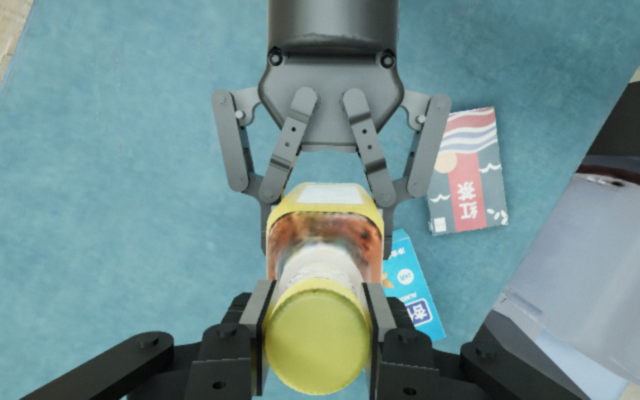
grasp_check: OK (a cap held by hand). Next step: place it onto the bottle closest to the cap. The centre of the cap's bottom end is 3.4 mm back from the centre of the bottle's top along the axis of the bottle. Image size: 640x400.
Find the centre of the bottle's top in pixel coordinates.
(319, 312)
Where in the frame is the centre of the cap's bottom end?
(318, 323)
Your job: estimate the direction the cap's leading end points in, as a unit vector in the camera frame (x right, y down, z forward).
[0.01, 0.01, 1.00]
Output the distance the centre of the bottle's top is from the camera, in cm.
15.4 cm
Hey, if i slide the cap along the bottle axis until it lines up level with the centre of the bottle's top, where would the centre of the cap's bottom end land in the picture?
(318, 319)
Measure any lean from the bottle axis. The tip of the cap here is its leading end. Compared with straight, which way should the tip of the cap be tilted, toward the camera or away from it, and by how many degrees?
Toward the camera, 8°
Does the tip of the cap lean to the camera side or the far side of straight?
It leans to the far side, by 8°.
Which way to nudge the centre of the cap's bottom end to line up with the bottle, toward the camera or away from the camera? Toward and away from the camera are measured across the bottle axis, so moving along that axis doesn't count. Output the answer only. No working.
toward
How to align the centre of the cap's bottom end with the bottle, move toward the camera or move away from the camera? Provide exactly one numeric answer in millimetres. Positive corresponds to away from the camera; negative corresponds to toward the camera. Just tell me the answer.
-2.5
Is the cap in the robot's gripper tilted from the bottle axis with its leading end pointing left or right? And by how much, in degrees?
left, 1°
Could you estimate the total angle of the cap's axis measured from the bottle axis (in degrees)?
8°
